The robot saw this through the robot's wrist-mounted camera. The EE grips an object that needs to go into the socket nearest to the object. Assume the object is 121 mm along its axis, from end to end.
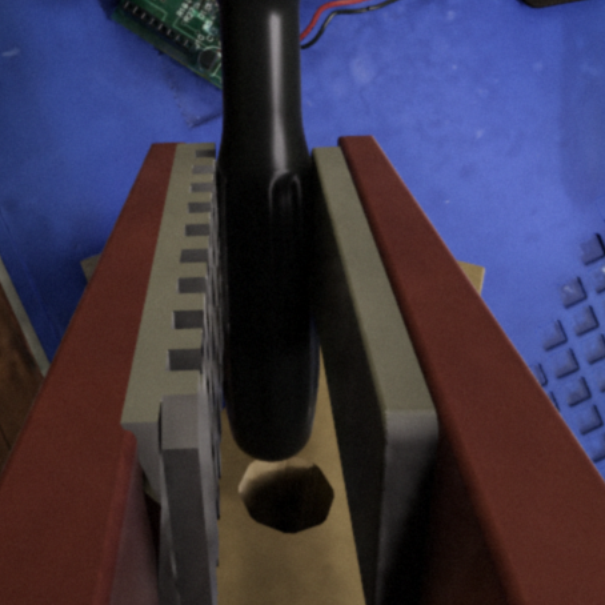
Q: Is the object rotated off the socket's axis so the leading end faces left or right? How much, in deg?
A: right, 7°
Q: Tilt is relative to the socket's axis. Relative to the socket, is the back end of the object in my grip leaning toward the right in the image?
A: No
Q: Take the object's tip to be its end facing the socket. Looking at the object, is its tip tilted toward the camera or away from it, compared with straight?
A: toward
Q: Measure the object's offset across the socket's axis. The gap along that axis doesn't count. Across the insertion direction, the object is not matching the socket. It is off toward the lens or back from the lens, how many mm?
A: Toward the lens, 3.0 mm.
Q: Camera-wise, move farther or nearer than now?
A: Farther
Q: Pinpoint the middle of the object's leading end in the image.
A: [271, 441]
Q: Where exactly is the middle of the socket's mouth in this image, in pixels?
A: [286, 491]
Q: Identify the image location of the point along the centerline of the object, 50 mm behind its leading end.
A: [260, 30]
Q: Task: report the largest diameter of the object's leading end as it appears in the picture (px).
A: 76 px
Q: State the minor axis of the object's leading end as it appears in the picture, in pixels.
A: 54 px
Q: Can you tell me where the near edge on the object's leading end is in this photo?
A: [267, 469]
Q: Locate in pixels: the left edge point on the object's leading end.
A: [234, 438]
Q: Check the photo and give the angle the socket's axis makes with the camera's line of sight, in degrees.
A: 41°
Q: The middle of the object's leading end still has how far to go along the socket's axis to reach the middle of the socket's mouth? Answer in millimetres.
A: 11.7 mm
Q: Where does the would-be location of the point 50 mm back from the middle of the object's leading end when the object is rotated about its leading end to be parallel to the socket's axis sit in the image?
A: [320, 39]
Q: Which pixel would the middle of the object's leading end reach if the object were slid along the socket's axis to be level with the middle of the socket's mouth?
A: [263, 506]
